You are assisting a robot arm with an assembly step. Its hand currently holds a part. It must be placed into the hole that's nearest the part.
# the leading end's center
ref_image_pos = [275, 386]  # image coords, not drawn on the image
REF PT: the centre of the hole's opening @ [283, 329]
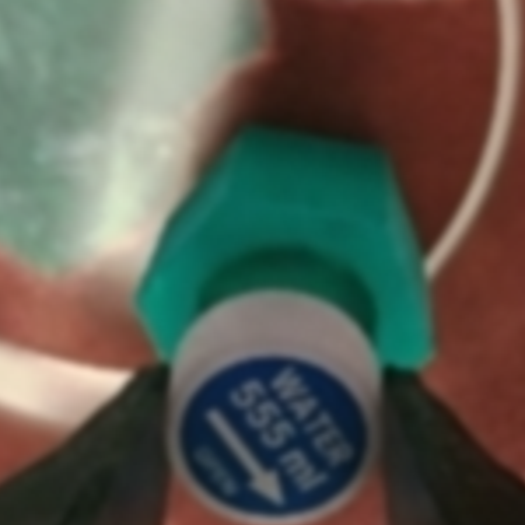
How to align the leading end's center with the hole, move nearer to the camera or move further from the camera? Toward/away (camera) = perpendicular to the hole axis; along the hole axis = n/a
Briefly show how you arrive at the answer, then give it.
Leading end at [275, 386], hole at [283, 329]
Gap along the axis ≈ 18.4 mm
Pushed straight in, it lands at [284, 320]
Its miss has a component of 8.2 px nearer to the camera
Scale that way ≈ 5.3 px/mm
Offset = 8.2 / 5.3 = 1.5 mm
Answer: further
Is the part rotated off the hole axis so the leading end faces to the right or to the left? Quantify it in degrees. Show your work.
Leading end at [275, 386]
10 mm back along its center line: [274, 421]
If it were straight, that would be at [269, 427]
The difference has a component of 4.0 px to the right
At about 7.34 px/mm, that's 4.0 / 7.34 = 0.5 mm
Its tail end leans asin(0.5 / 10) = 3° that way, so its leading end points to the left
Answer: left, 3°
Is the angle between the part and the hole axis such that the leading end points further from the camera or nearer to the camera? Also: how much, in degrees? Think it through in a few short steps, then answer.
If it were straight, the part would be seen about 35° from end-on
It's seen about 29° from end-on
Its tail end leans 35 - 29 = 6° nearer to the camera, so its leading end points further from the camera
Answer: further, 6°
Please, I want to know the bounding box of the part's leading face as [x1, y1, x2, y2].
[171, 291, 378, 473]
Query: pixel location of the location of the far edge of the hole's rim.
[272, 406]
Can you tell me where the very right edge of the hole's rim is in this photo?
[378, 342]
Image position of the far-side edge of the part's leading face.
[263, 473]
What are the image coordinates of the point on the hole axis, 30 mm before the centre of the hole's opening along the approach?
[267, 443]
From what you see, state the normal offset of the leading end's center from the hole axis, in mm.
1.5 mm
